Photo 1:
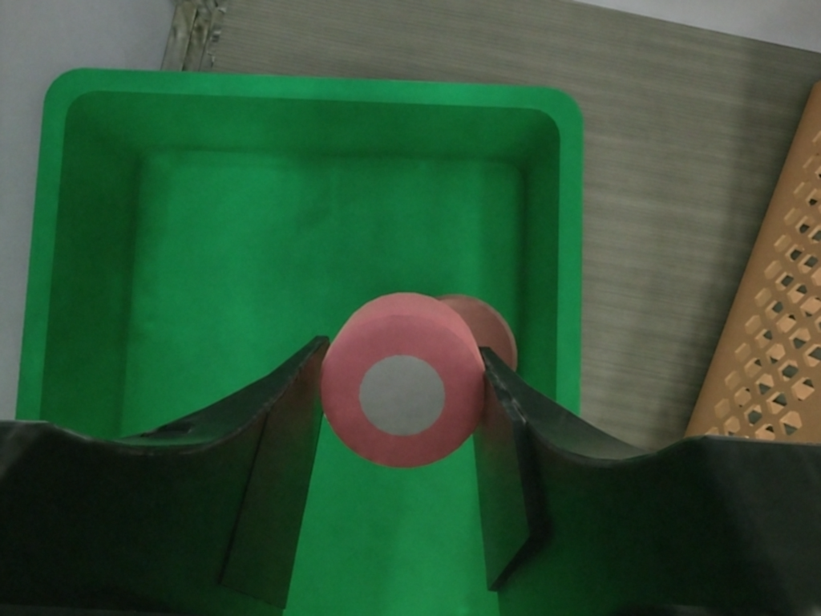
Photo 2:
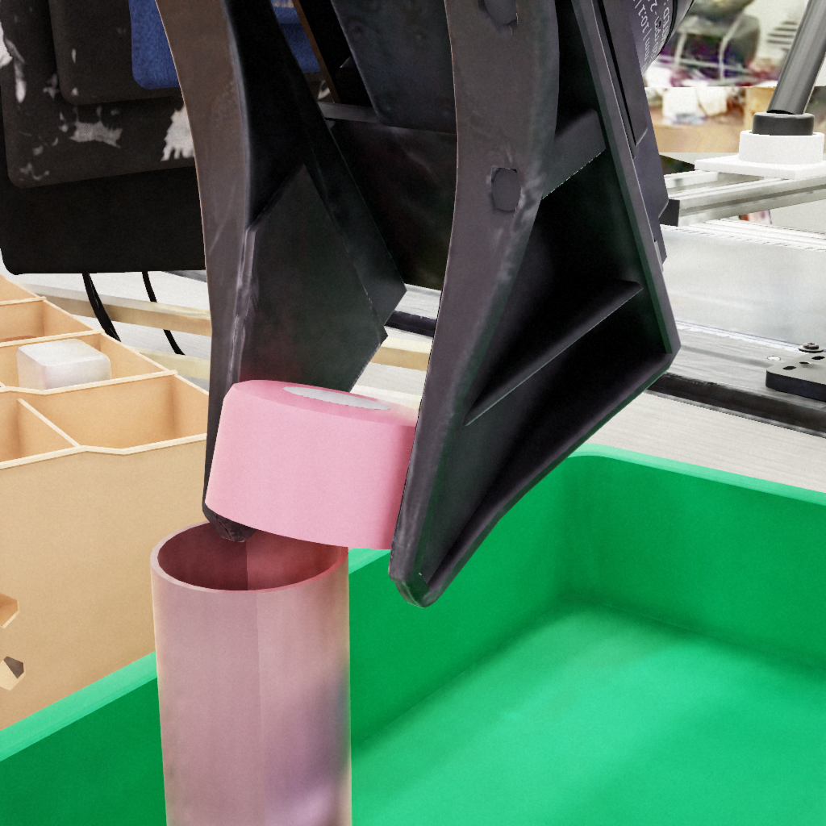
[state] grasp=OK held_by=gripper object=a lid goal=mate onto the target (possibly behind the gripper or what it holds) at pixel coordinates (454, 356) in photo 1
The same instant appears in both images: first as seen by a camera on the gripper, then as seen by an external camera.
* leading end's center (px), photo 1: (406, 364)
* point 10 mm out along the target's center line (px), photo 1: (458, 358)
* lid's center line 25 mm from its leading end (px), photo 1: (402, 396)
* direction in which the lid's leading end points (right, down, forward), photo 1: [0.03, -0.21, 0.98]
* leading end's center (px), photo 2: (314, 519)
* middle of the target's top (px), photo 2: (250, 551)
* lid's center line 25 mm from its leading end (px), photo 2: (337, 398)
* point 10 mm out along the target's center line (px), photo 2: (248, 506)
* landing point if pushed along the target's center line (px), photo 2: (315, 566)
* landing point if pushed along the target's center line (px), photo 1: (405, 362)

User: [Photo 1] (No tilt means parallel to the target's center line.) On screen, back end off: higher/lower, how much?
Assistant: Lower, 16°

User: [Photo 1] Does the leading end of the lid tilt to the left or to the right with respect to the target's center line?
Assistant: right

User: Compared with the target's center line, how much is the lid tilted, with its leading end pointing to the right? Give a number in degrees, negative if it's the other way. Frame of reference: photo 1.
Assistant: 2

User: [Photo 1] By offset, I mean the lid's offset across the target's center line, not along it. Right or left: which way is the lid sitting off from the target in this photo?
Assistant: left

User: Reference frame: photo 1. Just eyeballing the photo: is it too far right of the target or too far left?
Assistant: It's too far left.

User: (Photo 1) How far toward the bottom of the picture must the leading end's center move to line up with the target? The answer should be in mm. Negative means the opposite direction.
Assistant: -1.8
